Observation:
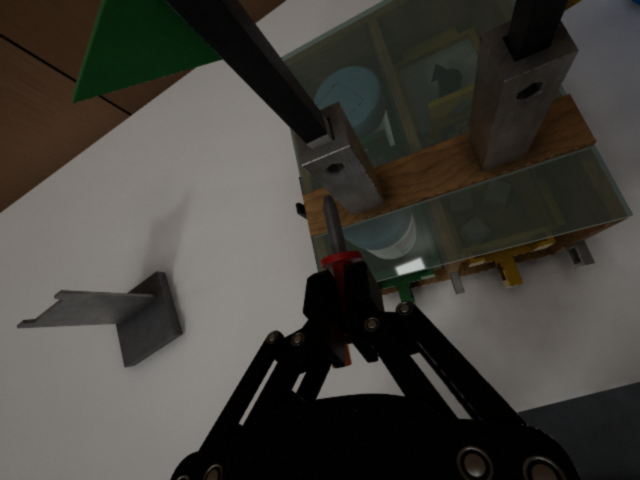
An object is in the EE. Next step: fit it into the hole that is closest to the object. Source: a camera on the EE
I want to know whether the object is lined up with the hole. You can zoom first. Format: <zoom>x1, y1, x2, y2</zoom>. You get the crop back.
<zoom>270, 130, 400, 260</zoom>
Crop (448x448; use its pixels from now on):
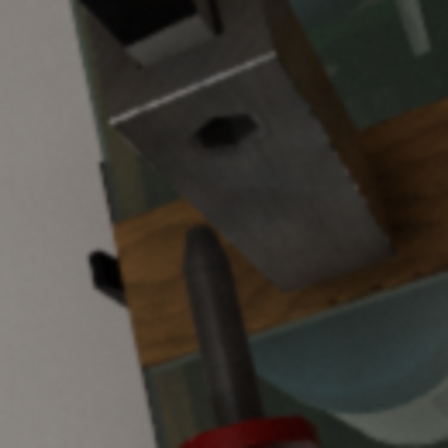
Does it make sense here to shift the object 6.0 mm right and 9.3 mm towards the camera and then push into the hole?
Yes. It's already straight, so go ahead.
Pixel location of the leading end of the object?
(198, 229)
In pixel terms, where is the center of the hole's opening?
(227, 135)
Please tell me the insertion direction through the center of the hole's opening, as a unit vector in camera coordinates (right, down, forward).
[-0.20, -0.93, 0.29]
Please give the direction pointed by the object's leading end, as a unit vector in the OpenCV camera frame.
[-0.19, -0.94, 0.28]
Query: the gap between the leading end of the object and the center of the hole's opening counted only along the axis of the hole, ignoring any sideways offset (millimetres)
6.5
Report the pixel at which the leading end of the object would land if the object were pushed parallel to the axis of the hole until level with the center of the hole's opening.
(187, 183)
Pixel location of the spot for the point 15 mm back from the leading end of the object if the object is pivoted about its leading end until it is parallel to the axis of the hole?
(223, 340)
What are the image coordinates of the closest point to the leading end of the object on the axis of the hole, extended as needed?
(238, 184)
